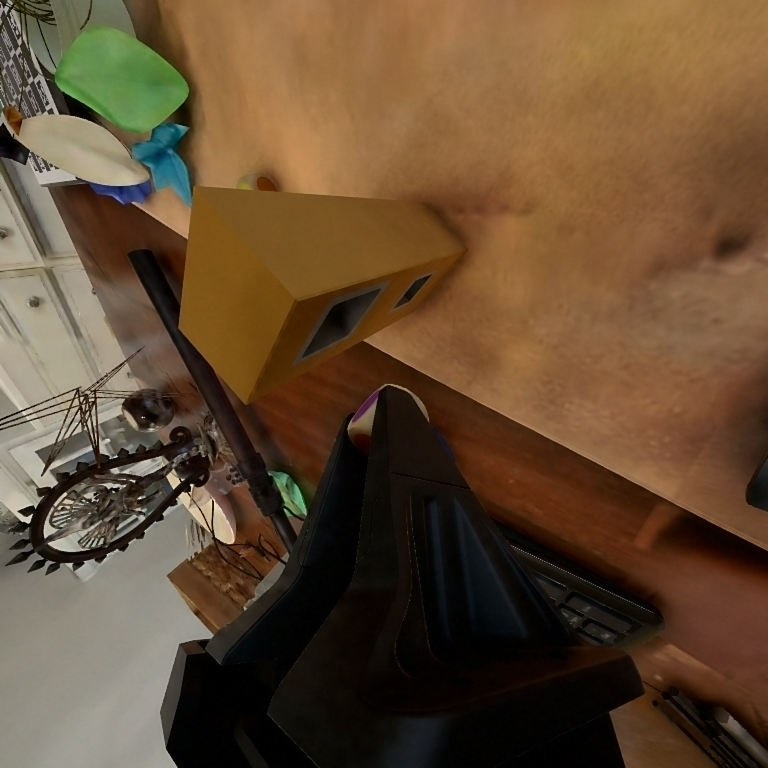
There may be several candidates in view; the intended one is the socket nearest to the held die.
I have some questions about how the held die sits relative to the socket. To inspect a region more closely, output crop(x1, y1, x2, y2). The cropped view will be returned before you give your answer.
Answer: crop(220, 280, 450, 510)
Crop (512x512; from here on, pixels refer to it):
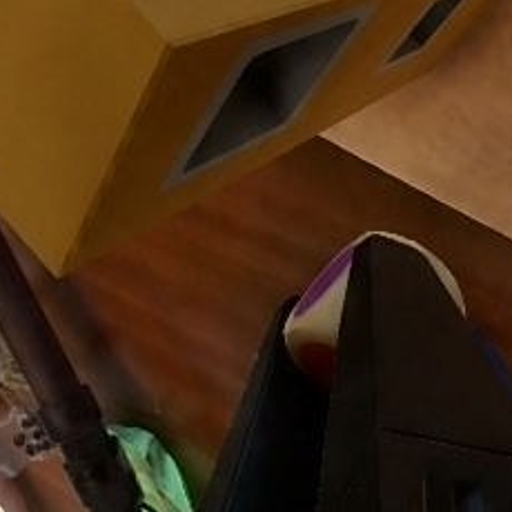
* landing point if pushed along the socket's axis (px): (214, 155)
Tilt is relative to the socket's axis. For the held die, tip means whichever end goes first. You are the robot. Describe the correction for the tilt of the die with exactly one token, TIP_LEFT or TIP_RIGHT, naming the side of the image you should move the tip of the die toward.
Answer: TIP_RIGHT
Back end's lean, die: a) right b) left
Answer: a
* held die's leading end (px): (325, 279)
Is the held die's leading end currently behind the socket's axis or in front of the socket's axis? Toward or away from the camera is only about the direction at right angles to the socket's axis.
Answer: behind
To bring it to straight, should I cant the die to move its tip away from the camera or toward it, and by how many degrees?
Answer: Tip away from the camera, 10°
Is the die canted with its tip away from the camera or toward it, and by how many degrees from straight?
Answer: Tip toward the camera, 10°
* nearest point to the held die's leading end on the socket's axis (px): (387, 223)
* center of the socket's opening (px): (271, 95)
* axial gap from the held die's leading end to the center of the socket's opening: 26.5 mm
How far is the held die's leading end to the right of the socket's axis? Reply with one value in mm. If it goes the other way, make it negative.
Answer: -12.9
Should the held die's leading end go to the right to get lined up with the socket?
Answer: yes
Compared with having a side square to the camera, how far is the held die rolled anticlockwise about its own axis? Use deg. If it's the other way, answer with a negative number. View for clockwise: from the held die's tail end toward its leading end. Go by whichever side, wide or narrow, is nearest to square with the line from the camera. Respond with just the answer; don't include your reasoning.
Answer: -28
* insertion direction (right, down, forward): [-0.67, -0.74, 0.04]
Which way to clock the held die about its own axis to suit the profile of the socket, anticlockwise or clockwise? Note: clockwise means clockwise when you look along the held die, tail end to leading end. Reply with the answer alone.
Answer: clockwise
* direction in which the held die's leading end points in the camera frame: [-0.74, -0.66, -0.14]
